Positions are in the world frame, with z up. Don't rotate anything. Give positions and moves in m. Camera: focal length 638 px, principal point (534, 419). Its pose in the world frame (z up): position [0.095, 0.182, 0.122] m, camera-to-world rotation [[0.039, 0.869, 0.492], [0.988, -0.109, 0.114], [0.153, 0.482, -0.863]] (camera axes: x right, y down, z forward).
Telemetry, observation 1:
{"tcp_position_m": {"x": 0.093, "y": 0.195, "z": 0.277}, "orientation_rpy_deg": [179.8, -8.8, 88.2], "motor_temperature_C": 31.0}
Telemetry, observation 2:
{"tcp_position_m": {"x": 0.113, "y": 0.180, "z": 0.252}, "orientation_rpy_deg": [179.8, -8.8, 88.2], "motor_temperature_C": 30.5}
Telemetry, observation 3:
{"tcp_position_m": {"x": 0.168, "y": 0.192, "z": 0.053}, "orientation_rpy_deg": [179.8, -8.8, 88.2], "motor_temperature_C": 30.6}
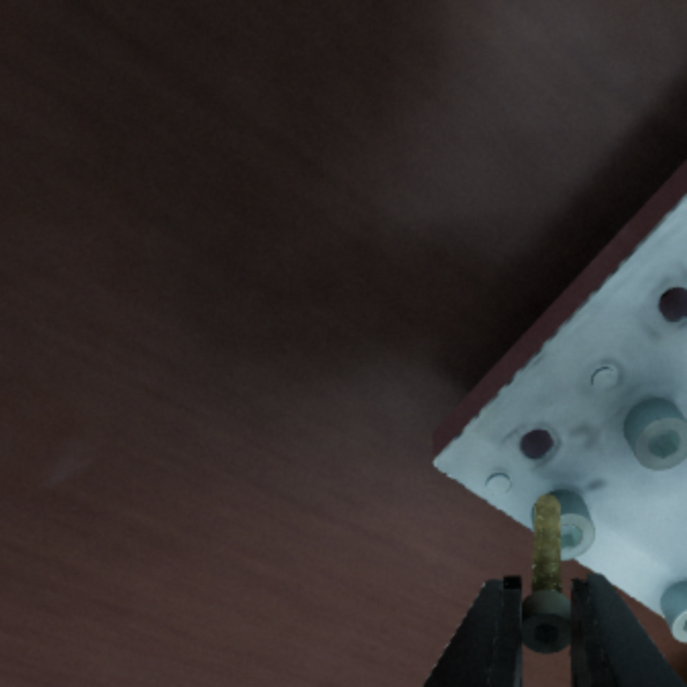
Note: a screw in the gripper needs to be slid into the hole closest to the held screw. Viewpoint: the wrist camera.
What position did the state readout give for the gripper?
{"x": 0.168, "y": 0.192, "z": 0.053}

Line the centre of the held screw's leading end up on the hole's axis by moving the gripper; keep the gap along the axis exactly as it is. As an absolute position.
{"x": 0.161, "y": 0.192, "z": 0.053}
